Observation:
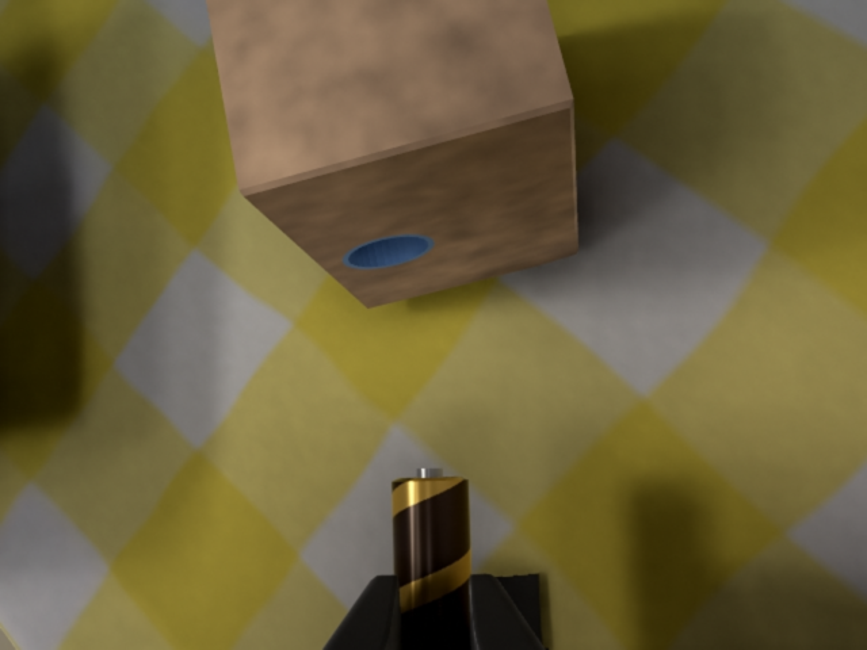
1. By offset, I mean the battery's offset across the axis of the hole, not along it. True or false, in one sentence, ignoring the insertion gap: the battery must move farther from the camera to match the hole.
True, it must move farther from the camera.
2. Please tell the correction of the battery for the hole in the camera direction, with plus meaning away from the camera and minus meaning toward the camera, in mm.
+1.8 mm
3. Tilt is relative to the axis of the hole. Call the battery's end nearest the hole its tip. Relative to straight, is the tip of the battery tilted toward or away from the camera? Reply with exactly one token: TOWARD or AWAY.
TOWARD
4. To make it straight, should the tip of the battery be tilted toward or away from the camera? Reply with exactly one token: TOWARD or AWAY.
AWAY
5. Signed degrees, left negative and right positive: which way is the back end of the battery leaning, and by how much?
-10°
